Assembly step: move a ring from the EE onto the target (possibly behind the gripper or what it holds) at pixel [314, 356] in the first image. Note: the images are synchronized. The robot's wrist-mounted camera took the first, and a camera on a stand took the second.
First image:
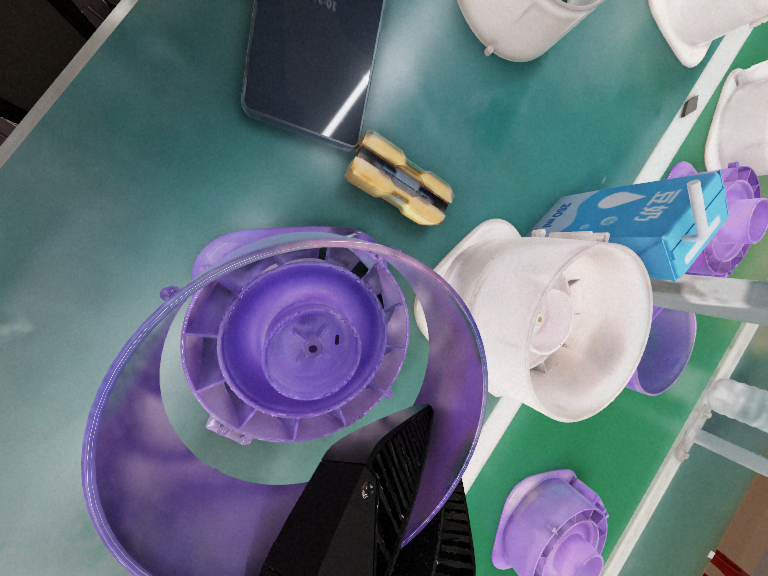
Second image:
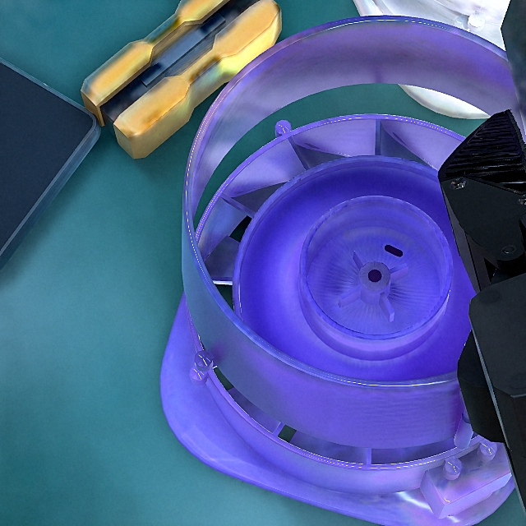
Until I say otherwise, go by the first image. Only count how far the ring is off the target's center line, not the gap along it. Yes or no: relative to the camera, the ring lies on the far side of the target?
Yes
